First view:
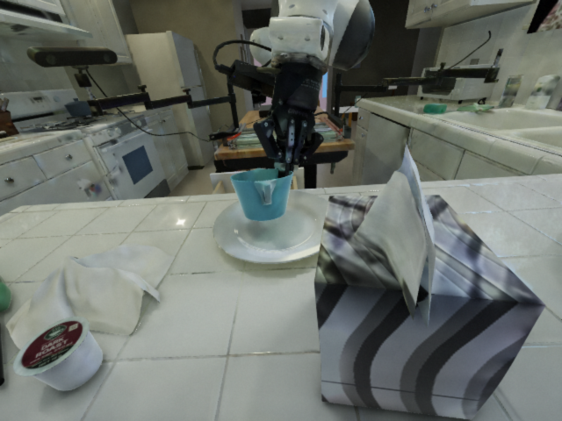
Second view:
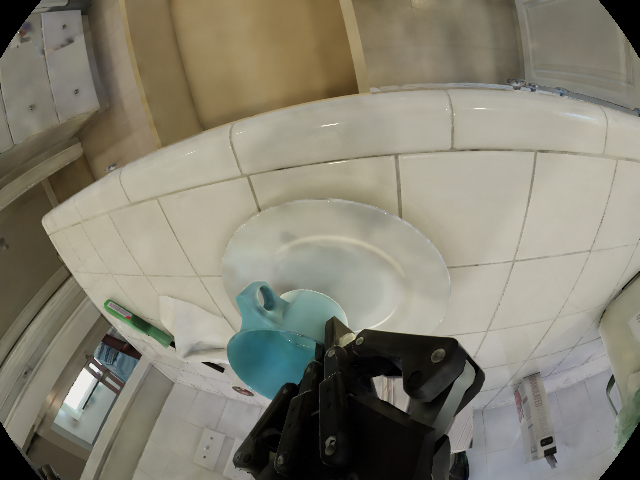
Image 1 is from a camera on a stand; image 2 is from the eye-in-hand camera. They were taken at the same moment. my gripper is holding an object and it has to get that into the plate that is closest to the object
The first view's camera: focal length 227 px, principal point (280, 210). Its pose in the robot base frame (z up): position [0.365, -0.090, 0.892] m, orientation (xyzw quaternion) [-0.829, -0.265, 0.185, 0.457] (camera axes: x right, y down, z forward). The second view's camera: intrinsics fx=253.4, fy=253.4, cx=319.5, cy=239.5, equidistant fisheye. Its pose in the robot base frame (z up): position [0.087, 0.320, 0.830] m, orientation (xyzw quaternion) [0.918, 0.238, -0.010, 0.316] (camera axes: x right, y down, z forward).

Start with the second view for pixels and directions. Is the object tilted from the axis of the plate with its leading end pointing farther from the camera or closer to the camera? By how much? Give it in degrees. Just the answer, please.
farther, 11°
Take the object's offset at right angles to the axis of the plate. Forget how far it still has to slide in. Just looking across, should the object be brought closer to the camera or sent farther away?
closer
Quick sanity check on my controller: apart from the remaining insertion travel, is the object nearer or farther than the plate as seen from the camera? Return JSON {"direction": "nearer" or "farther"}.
{"direction": "farther"}
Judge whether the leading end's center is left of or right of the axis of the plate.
left
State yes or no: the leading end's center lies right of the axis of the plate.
no
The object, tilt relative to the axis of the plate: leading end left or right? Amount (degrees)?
right, 4°
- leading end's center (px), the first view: (265, 213)
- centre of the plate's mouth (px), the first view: (276, 217)
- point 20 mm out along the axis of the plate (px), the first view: (275, 207)
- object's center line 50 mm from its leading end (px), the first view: (262, 184)
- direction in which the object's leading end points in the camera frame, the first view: [0.07, 0.94, 0.34]
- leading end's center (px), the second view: (310, 318)
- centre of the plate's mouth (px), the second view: (330, 306)
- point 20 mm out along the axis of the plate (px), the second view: (326, 324)
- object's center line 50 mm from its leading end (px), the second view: (293, 360)
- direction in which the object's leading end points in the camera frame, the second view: [0.21, -0.40, 0.89]
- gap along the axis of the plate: 11.4 mm
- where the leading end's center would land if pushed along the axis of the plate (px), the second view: (312, 309)
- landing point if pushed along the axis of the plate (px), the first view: (266, 219)
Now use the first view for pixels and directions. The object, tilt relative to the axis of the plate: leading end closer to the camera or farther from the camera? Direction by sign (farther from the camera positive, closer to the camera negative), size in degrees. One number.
-11
